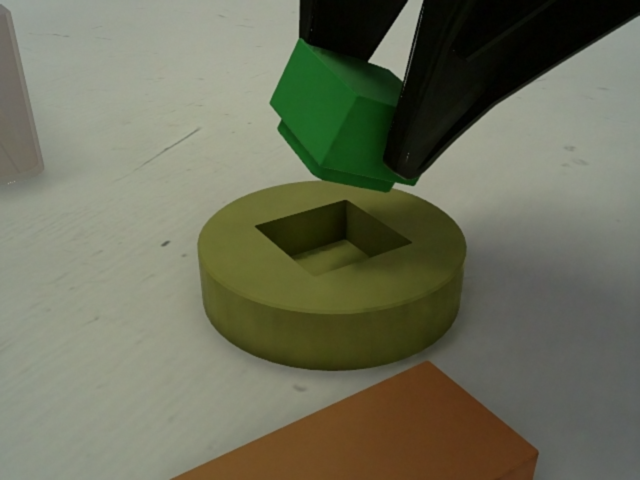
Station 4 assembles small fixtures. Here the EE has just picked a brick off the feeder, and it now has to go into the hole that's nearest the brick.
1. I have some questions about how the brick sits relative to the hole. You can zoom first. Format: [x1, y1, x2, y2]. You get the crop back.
[230, 20, 540, 330]
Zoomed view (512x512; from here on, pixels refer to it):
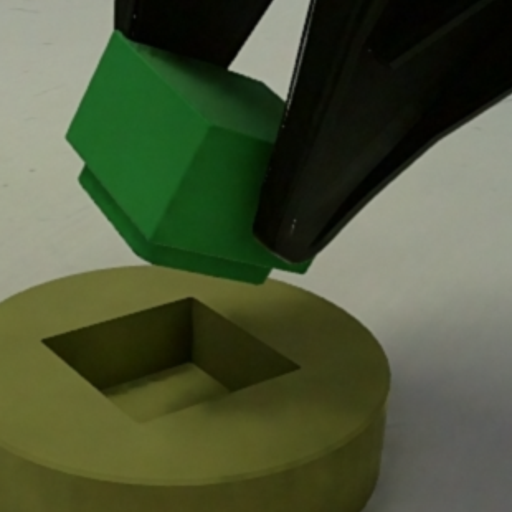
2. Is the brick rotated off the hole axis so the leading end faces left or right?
Left
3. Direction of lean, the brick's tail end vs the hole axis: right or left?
Right
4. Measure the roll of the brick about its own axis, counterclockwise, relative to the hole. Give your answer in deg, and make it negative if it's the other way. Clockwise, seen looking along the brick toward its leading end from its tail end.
-4
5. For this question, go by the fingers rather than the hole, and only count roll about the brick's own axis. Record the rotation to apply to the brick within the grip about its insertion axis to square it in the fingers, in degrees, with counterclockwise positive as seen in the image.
+13°
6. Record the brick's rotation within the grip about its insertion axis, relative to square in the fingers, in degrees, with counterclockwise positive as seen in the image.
-13°
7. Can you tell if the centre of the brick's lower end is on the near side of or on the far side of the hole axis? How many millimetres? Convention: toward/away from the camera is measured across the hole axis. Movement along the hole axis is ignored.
0 mm
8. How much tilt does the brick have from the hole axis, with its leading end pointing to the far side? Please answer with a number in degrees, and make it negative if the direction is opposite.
-1
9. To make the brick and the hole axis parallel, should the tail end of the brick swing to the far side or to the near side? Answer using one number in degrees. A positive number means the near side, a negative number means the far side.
1
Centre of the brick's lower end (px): (170, 231)
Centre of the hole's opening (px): (167, 353)
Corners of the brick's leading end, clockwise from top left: (70, 174), (194, 205), (270, 289), (140, 263)
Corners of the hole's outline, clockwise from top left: (38, 340), (191, 296), (302, 368), (138, 424)
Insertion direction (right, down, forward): [0.00, 0.87, 0.49]
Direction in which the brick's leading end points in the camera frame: [-0.44, 0.79, 0.43]
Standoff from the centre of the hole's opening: 23 mm
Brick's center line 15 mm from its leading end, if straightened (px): (171, 142)
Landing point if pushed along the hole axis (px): (168, 354)
